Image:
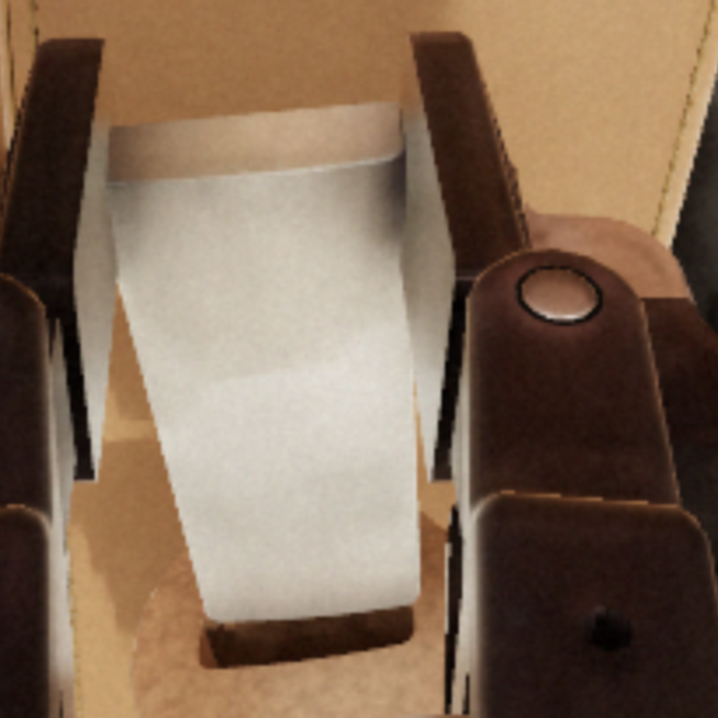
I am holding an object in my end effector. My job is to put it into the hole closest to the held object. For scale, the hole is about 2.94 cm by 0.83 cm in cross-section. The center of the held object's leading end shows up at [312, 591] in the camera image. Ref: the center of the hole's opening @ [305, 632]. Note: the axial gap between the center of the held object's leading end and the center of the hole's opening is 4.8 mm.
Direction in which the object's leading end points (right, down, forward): [0.07, 0.72, 0.69]
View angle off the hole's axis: 36 deg
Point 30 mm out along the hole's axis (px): [257, 484]
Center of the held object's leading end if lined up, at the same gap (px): [298, 610]
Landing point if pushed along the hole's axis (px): [319, 613]
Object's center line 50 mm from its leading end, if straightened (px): [227, 322]

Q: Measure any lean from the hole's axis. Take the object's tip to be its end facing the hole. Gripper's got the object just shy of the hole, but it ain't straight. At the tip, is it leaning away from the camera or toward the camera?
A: Away

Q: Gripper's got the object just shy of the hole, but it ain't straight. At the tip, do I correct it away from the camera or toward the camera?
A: Toward

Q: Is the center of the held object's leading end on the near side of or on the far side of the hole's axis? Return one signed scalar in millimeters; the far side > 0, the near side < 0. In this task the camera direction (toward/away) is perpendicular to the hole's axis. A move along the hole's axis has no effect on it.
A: 2

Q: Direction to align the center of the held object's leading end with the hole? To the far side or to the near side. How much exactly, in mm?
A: Near side, 2 mm

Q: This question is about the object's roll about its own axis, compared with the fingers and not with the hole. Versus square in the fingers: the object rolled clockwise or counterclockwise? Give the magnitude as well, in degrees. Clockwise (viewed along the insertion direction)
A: Counterclockwise, 1 deg

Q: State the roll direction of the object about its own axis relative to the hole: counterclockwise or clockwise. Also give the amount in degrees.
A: Counterclockwise, 1 deg

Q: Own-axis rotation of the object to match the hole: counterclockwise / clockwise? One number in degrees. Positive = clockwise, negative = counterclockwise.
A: 1

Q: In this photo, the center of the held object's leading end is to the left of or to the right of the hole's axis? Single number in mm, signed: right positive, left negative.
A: 2

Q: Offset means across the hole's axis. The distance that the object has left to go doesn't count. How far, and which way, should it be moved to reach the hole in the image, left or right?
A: 2 mm left

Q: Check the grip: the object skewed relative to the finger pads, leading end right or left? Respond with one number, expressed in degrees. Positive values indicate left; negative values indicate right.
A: -6
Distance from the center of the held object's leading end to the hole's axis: 3 mm
